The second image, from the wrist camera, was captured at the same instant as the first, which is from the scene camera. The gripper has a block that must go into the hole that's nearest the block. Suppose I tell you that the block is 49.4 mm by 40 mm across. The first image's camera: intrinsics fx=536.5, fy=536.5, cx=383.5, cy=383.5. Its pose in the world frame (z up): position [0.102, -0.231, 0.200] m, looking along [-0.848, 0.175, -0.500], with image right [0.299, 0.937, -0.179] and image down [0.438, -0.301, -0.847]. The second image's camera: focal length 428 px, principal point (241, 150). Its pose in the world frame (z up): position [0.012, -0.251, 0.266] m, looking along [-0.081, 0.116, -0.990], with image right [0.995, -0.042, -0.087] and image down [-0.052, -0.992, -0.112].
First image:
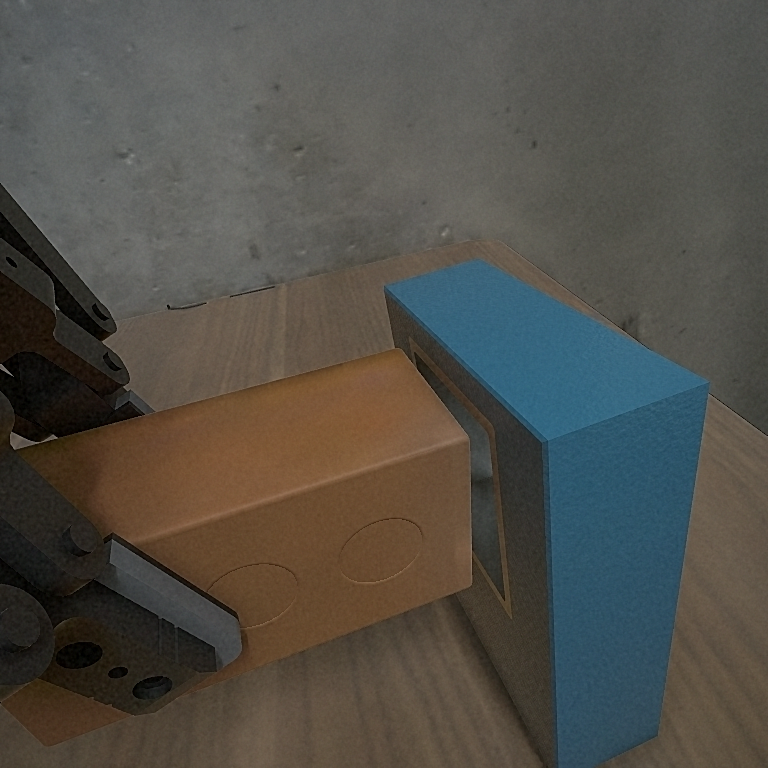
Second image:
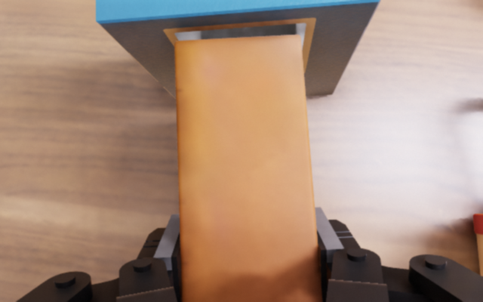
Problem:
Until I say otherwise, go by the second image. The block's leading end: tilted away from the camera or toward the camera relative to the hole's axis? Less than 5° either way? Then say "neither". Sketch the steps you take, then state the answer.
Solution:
If it were straight, the block would be seen about 72° from end-on
It's seen about 69° from end-on
Its tail end leans 72 - 69 = 3° toward the camera, so its leading end points away from the camera
So: neither
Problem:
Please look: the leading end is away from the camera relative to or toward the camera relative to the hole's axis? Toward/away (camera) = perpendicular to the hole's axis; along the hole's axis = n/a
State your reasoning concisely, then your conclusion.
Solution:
The second image: leading end at (238, 64), hole at (245, 55)
The first image: leading end at (436, 464), hole at (458, 472)
Let g be the gap along the axis, d the offset away from the second image's camera, and s the offset to the right in the second image
s ≈ -2.9 mm
In the second image it looks 3.4 mm out along the axis: 0.94 g + 0.33 d = 3.4
In the first image it looks -3.6 mm across the axis (down is positive): 0.69 d + 0.72 s = -3.6
Solving: g = 4.4 mm, d = -2.2 mm
So: toward
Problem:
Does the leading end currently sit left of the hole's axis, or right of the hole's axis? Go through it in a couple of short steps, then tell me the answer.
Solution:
Leading end at (238, 64), hole at (245, 55)
Gap along the axis ≈ 4.4 mm
Pushed straight in, it lands at (237, 53)
Its miss has a component of 7.7 px left
Scale that way ≈ 2.67 px/mm
Offset = 7.7 / 2.67 = 2.9 mm
So: left
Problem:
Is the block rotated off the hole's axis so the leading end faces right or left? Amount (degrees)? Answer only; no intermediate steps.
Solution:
left, 1°
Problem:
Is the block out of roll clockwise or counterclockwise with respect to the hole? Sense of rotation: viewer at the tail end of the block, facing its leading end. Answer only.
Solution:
clockwise
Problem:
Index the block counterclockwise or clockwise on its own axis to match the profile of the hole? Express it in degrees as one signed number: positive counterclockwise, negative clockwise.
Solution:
+5
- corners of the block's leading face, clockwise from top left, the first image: (401, 345), (471, 435), (473, 587), (414, 482)
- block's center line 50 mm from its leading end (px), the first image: (240, 527)
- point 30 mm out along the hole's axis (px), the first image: (345, 512)
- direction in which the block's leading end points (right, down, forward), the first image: [0.94, -0.26, 0.21]
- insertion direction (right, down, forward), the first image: [0.94, -0.30, 0.17]
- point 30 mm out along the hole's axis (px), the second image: (249, 133)
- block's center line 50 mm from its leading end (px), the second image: (245, 200)
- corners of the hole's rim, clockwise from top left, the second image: (173, 32), (306, 22), (298, 71), (202, 78)
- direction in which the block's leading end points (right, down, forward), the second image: [-0.05, -0.98, 0.17]
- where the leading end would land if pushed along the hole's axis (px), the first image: (452, 458)
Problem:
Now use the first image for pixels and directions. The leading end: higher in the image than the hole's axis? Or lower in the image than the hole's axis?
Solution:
higher
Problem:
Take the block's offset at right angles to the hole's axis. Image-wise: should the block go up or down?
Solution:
Down
